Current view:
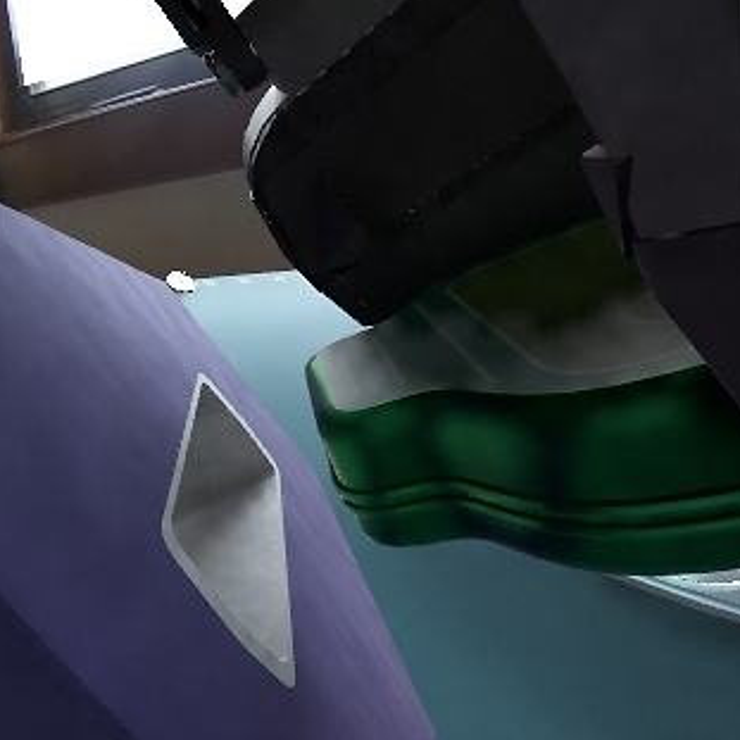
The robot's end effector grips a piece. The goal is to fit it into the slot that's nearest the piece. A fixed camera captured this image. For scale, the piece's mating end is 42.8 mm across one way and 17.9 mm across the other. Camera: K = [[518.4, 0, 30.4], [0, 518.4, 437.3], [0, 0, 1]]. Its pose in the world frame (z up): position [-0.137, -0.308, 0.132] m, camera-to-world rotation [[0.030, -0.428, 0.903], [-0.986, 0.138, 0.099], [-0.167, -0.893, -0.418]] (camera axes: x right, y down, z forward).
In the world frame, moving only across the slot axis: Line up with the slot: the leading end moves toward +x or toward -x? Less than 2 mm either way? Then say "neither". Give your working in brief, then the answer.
Move toward the bottom of the picture ≈ 0.2 mm, along [-0.59, -0.32, -0.74]
Move away from the viewer ≈ 0.9 mm, along [0.76, -0.54, -0.37]
x: 0.2 × -0.59 + 0.9 × 0.76 = 0.6 mm
Answer: neither
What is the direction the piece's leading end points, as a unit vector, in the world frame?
[0.31, 0.88, -0.37]
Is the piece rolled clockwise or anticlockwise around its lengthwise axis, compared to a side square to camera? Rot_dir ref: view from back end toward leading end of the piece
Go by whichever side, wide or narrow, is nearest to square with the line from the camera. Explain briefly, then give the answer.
Across its leading end, its midline runs from [299, 393] to [345, 498]
Square to the camera, that would run from [299, 387] to [347, 511]
So it's rolled about 30° anticlockwise
Answer: anticlockwise
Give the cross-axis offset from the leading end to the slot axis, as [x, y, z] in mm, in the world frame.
[0.6, -0.5, -0.5]
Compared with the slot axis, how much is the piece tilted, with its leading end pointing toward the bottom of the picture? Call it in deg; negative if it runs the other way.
-11
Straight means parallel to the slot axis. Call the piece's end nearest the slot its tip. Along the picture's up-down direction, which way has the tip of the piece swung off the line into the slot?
Upward
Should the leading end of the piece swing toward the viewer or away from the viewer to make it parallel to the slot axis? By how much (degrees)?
6° away
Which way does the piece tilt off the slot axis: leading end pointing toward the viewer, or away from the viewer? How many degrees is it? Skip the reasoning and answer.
6° toward
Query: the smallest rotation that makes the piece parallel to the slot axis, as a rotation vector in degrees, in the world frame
[-12, 4, 0]
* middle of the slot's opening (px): [236, 491]
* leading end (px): [323, 448]
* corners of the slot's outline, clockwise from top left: [203, 376], [275, 465], [289, 679], [167, 538]
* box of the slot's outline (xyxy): [167, 376, 289, 679]
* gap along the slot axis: 12.7 mm
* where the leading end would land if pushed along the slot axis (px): [233, 491]
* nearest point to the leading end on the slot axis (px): [325, 448]
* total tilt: 12°
